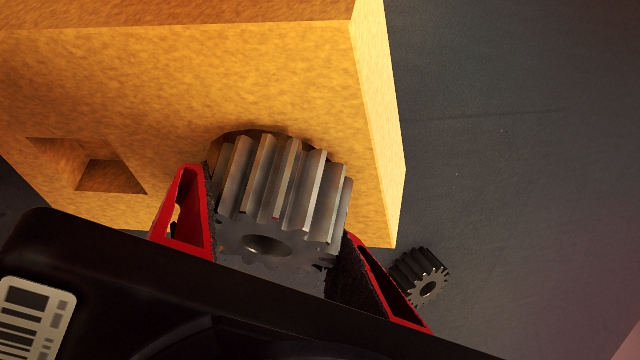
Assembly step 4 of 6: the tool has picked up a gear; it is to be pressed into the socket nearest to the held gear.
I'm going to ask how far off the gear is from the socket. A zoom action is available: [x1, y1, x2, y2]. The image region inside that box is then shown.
[110, 30, 430, 350]
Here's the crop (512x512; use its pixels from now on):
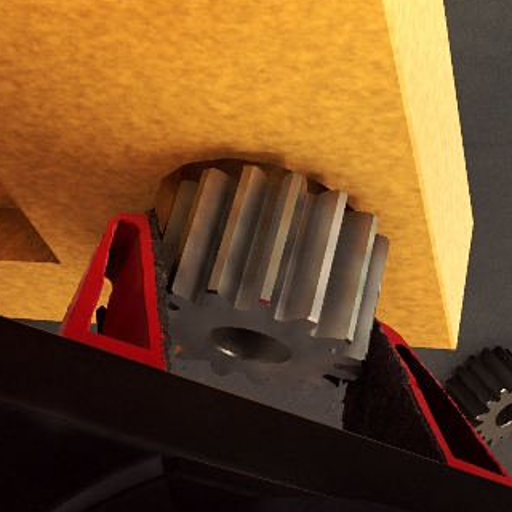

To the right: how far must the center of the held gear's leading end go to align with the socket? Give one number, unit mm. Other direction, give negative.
-3.6

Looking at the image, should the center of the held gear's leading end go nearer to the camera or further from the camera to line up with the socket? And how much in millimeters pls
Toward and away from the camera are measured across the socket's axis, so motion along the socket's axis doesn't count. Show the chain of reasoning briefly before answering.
Leading end at (281, 226), socket at (260, 231)
Gap along the axis ≈ 2.4 mm
Pushed straight in, it lands at (283, 216)
Its miss has a component of 20.5 px nearer to the camera
Scale that way ≈ 2.81 px/mm
Offset = 20.5 / 2.81 = 7.3 mm
Answer: Further, 7.3 mm

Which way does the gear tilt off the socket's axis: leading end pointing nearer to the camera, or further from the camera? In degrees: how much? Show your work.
If it were straight, the gear would be seen about 56° from end-on
It's seen about 62° from end-on
Its back end leans 62 - 56 = 6° further from the camera, so its leading end points nearer to the camera
Answer: Nearer, 6°

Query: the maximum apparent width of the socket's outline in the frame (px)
223 px

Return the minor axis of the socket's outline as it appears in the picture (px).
122 px

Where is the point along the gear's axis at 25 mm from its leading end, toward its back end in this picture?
(249, 344)

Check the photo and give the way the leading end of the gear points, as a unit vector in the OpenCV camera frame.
[0.20, -0.86, 0.46]

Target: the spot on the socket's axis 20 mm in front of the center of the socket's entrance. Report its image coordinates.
(236, 316)
